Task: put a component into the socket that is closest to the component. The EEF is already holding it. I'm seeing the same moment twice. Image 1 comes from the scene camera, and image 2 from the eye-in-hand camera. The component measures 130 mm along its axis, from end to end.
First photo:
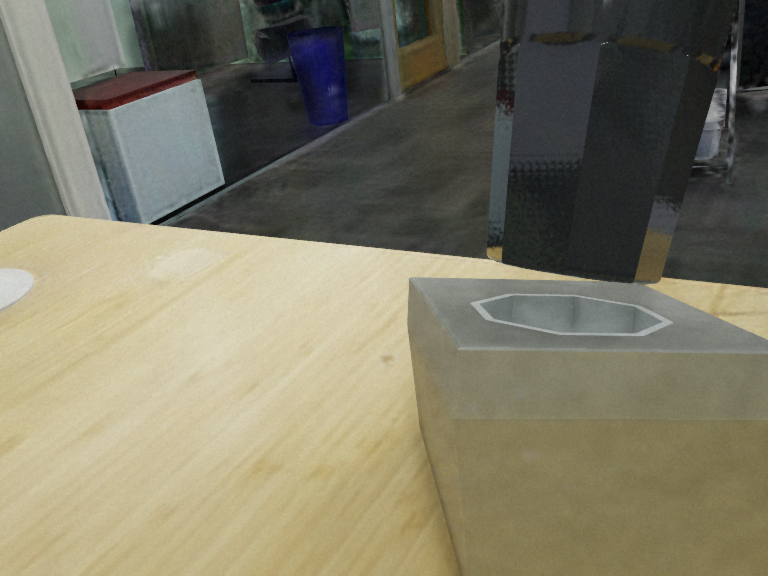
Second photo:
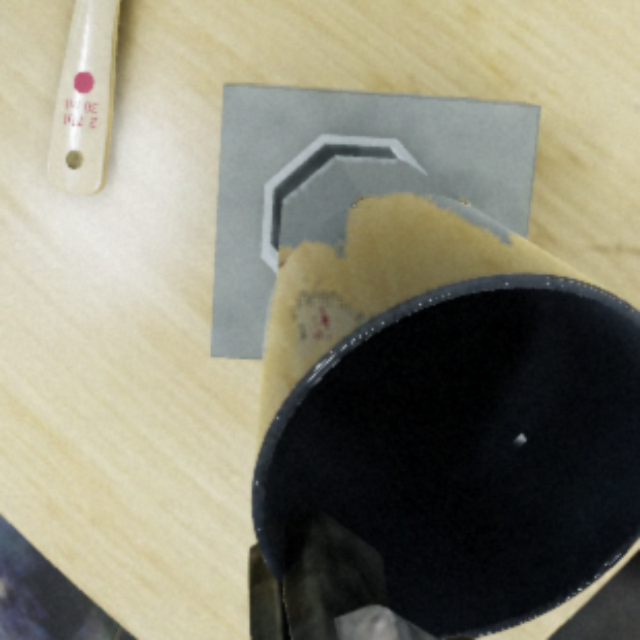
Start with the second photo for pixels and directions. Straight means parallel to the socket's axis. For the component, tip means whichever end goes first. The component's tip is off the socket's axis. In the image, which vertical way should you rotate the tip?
Down
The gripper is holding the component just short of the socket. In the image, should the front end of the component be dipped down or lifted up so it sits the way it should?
down
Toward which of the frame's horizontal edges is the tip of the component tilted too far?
Toward the top edge
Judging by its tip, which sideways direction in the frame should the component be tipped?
Right
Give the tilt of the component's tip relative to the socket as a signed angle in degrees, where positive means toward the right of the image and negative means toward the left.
-3°
